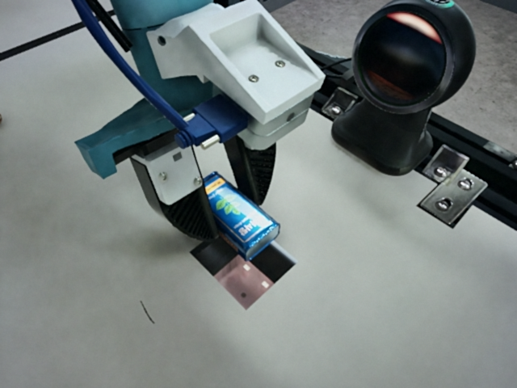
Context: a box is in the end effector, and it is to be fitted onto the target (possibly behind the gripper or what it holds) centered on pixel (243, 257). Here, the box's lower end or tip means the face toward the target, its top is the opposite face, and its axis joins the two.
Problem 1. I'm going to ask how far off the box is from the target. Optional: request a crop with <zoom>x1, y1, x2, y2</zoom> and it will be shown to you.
<zoom>150, 120, 360, 330</zoom>
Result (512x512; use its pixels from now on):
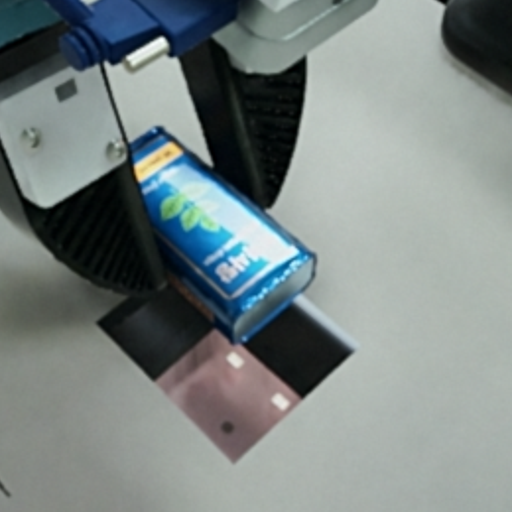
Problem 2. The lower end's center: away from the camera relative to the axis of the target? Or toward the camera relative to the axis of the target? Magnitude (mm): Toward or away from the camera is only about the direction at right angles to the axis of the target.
Away, 28.6 mm
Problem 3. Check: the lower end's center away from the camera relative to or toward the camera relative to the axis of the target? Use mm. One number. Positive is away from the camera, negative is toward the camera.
28.6
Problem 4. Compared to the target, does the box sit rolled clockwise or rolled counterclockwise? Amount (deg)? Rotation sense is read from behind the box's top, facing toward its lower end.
0°
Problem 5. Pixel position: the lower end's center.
[196, 246]
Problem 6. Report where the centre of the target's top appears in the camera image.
[227, 334]
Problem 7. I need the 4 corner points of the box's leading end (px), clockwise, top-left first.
[87, 208], [162, 157], [311, 285], [236, 349]
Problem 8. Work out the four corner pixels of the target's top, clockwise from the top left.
[92, 323], [221, 224], [363, 345], [234, 466]
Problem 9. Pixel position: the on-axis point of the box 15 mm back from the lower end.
[195, 221]
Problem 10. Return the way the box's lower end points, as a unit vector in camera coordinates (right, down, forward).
[-0.03, 0.62, 0.78]
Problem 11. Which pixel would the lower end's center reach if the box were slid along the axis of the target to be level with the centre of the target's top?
[197, 266]
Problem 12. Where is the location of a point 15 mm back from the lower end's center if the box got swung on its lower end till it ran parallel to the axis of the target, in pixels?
[195, 221]
